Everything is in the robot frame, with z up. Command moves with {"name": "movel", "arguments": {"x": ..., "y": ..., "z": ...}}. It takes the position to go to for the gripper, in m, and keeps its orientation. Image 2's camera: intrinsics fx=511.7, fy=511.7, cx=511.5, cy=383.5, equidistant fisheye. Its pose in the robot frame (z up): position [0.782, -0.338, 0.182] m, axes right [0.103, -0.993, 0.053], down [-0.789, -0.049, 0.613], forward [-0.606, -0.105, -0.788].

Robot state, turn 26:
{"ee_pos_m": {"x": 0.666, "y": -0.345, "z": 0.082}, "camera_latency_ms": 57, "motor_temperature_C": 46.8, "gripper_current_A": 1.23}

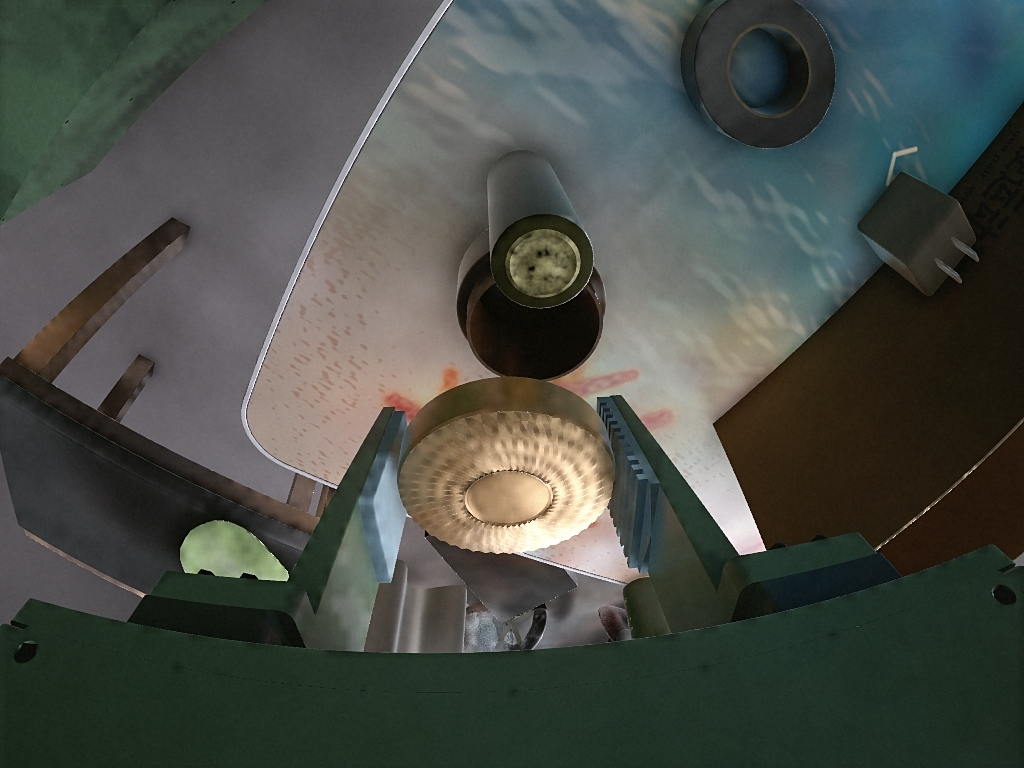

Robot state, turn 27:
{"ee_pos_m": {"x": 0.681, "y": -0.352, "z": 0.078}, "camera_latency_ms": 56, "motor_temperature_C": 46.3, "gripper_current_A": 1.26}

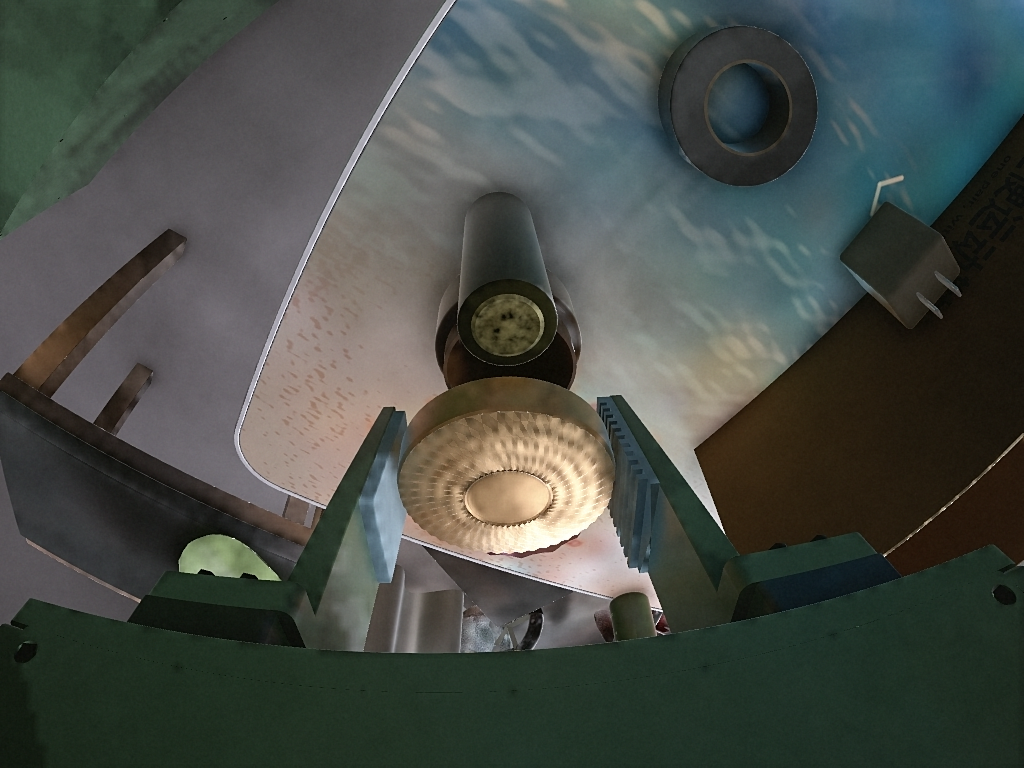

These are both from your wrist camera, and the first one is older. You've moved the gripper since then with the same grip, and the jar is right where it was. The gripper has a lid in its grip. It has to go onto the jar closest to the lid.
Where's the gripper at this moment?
{"x": 0.681, "y": -0.352, "z": 0.078}
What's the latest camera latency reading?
56 ms
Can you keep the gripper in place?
{"name": "movel", "arguments": {"x": 0.681, "y": -0.352, "z": 0.078}}
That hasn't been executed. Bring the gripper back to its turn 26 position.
{"name": "movel", "arguments": {"x": 0.666, "y": -0.345, "z": 0.082}}
